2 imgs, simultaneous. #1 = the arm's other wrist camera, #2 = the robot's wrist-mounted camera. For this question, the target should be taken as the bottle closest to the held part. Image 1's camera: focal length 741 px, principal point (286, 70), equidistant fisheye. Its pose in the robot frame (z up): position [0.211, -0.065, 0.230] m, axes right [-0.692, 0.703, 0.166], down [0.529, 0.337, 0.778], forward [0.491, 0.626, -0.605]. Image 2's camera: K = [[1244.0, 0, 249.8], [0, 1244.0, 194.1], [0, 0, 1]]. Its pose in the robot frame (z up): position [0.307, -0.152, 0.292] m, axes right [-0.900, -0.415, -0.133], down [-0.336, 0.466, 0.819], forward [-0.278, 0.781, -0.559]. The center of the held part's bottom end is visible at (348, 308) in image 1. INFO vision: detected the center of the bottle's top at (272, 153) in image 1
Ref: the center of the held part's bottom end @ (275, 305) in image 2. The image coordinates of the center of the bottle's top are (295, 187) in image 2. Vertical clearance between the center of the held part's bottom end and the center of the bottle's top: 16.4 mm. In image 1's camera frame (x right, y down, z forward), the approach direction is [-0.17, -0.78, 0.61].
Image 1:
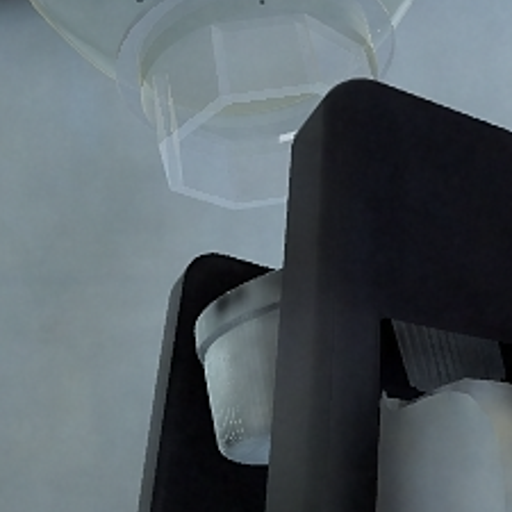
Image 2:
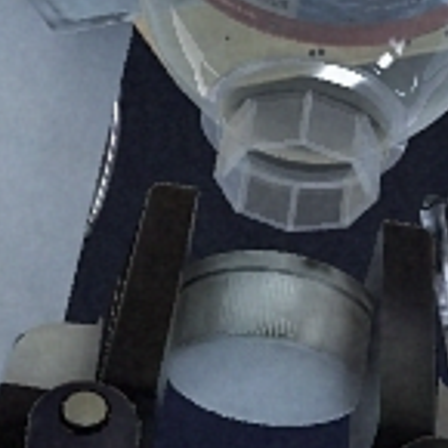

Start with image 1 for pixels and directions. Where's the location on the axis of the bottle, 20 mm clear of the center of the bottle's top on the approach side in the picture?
(308, 344)
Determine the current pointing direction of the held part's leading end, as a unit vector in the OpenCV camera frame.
[-0.17, -0.78, 0.60]
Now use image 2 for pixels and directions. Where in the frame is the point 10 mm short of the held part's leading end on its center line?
(266, 370)
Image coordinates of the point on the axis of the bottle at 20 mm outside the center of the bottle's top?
(278, 310)
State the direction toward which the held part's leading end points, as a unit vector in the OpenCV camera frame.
[0.13, -0.82, 0.56]
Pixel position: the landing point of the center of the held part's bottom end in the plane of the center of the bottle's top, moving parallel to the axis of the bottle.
(288, 207)
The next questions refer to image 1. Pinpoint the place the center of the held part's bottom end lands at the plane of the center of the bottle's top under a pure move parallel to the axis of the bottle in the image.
(316, 160)
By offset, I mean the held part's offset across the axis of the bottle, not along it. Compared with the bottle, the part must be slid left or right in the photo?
Left
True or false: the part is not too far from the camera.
False
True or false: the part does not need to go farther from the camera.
True
